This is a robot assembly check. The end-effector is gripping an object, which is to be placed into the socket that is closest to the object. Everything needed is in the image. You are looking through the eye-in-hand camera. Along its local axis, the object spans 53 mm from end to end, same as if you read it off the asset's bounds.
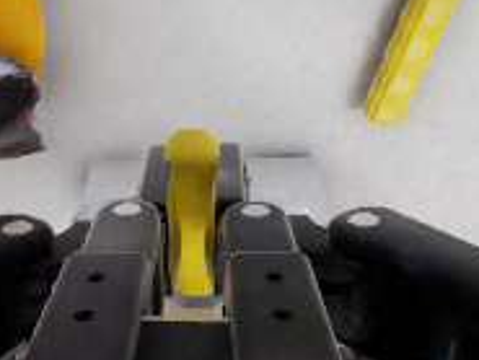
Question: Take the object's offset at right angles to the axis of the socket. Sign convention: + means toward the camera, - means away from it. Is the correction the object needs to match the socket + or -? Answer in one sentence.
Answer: The correction is +.

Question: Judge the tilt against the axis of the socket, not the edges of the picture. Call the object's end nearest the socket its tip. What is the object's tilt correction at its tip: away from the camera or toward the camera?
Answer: The tip needs 9° toward the camera.

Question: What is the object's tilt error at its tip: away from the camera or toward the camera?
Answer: The tip is off by 9° away from the camera.
